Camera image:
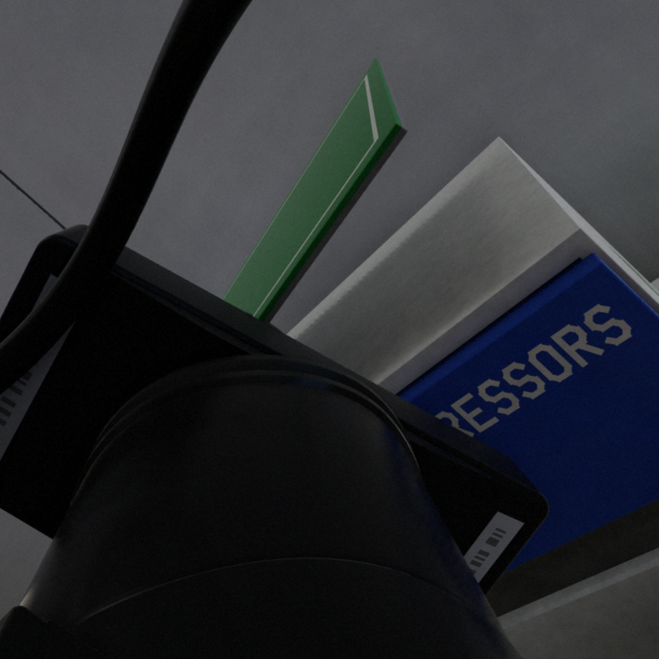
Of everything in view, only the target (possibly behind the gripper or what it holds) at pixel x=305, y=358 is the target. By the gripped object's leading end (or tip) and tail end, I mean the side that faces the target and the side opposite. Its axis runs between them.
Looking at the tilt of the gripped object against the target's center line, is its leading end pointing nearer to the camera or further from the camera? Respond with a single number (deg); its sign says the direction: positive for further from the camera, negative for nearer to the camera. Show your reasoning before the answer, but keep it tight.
If it were straight, the gripped object would be seen about 86° from end-on
It's seen about 82° from end-on
Its tail end leans 86 - 82 = 4° nearer to the camera, so its leading end points further from the camera
Answer: 4
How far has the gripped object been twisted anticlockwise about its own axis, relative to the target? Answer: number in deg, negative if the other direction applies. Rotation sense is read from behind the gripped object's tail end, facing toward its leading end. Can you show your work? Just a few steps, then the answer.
Across its leading end, its midline runs from (146,450) to (391,87)
Matched to the target, that would run from (145,453) to (391,85)
So it's rolled about 1° clockwise
Answer: -1
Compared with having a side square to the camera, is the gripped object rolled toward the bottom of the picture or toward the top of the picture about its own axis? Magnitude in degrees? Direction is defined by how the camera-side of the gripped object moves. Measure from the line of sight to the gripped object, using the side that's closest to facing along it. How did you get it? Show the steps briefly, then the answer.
Across its leading end, its midline runs from (146,450) to (391,87)
Square to the camera, that would run from (115,538) to (357,99)
So it's rolled about 34° toward the bottom of the picture
Answer: 34 deg down
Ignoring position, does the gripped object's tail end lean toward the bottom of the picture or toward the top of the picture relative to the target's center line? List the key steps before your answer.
Leading end at (241,309)
10 mm back along its center line: (222,299)
If it were straight, that would be at (225,295)
The difference has a component of 4.9 px toward the bottom of the picture
At about 2.15 px/mm, that's 4.9 / 2.15 = 2.3 mm
Its tail end leans asin(2.3 / 10) = 13° that way, so its leading end points toward the top of the picture
Answer: down
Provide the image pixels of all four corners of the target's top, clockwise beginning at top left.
(214,400), (499,135), (582,226), (85,610)
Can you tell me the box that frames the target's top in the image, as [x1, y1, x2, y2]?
[85, 135, 582, 610]
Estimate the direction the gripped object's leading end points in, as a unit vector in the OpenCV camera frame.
[0.86, 0.49, 0.15]
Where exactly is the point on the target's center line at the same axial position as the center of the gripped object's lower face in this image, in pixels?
(245,303)
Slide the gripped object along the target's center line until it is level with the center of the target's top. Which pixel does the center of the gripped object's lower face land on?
(304,366)
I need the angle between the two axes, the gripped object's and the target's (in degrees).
14
